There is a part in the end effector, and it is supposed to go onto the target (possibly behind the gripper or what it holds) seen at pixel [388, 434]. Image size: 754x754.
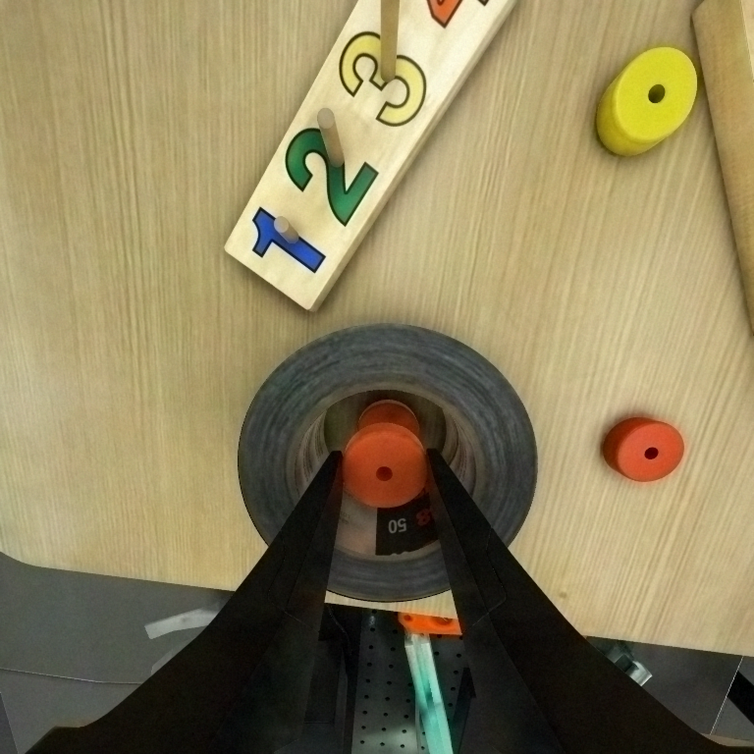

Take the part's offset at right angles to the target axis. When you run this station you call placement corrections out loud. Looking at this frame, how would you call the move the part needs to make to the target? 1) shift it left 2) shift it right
2
